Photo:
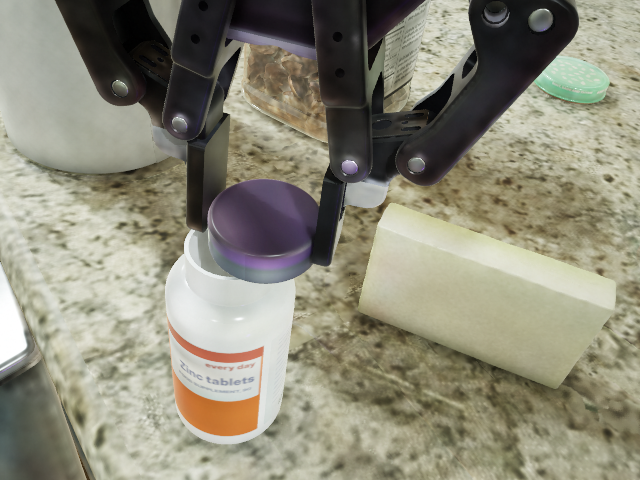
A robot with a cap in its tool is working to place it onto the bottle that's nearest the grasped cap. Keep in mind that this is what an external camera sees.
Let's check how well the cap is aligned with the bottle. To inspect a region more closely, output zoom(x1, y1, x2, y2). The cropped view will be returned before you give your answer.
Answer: zoom(160, 90, 460, 390)
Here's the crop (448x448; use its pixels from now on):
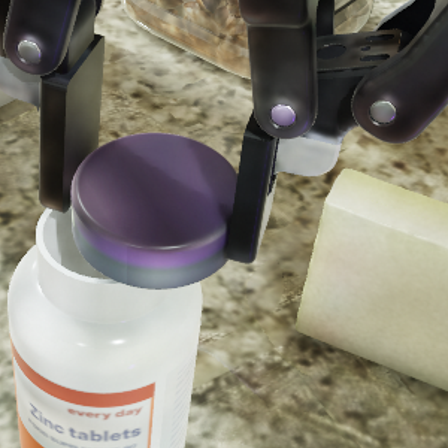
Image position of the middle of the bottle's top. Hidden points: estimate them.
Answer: (107, 232)
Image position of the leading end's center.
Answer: (156, 227)
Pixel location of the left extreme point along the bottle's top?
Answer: (35, 229)
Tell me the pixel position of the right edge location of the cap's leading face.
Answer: (238, 229)
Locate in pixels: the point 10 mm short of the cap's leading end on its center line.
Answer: (158, 197)
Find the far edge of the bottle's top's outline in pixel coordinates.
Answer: (111, 185)
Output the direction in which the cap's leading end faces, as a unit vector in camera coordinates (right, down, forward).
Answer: [-0.10, 0.69, 0.71]
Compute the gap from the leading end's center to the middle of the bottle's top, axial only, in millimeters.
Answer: 4.7
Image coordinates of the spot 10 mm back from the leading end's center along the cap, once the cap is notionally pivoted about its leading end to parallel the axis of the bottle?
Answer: (158, 195)
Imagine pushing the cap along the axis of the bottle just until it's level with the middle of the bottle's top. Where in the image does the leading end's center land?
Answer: (155, 241)
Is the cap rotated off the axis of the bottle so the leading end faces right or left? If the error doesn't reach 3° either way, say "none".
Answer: none
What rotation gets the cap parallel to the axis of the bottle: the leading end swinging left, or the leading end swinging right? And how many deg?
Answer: 0.9° left
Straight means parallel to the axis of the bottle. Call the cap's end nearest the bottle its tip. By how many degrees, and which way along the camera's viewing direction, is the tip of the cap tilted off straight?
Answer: 2.5° away from the camera
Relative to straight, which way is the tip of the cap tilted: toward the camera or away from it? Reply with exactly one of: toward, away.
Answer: away
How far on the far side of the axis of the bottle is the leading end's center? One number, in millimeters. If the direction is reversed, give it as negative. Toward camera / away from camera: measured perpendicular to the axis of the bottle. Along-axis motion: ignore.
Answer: -2.4
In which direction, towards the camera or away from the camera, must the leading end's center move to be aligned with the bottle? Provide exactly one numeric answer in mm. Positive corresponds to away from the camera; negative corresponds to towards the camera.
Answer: 2.4
